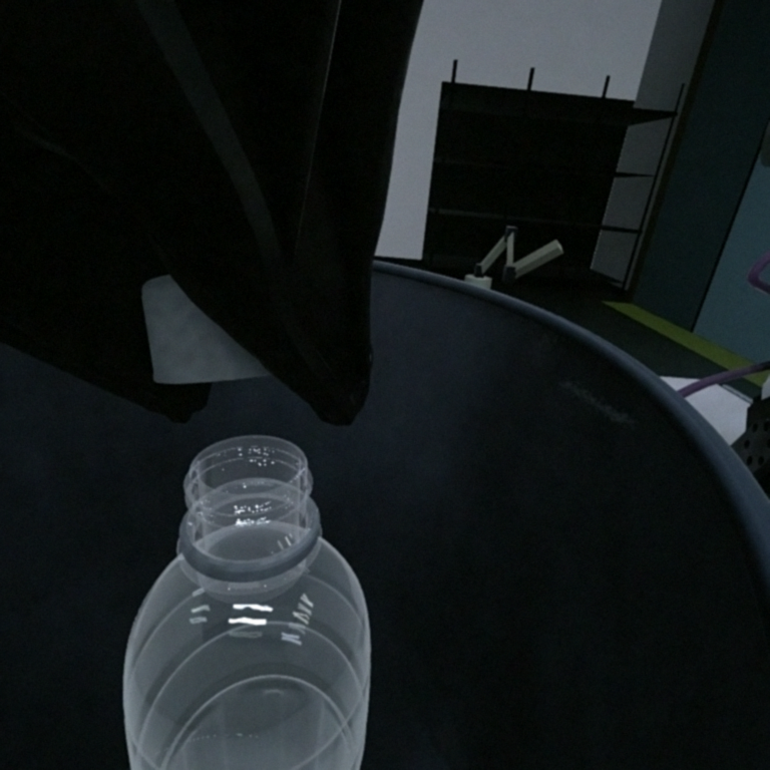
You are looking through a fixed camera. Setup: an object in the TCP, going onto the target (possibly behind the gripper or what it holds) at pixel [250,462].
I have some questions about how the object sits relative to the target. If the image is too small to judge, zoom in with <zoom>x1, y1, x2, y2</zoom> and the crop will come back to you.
<zoom>80, 260, 450, 630</zoom>
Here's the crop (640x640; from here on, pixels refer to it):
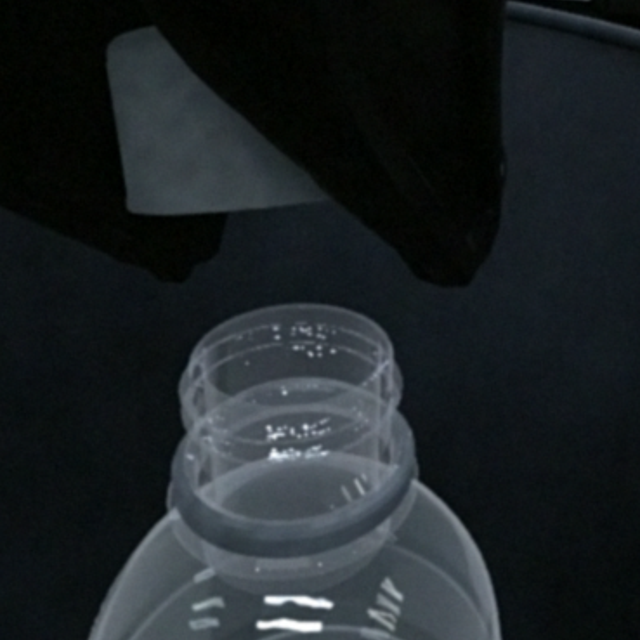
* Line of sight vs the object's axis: 85°
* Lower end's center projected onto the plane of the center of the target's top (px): (298, 388)
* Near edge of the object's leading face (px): (286, 205)
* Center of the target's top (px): (294, 351)
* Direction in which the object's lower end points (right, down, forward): [0.09, 0.98, 0.15]
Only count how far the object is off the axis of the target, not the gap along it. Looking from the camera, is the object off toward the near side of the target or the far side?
Near side
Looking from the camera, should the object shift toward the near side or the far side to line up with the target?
Far side
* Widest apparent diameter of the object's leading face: 313 px
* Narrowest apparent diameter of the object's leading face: 27 px
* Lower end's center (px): (291, 188)
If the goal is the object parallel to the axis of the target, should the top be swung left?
No
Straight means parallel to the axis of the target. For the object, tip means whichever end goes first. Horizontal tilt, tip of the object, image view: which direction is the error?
Right
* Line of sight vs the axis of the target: 57°
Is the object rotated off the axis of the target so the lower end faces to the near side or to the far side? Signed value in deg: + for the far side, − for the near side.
-17
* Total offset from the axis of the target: 0.8 cm
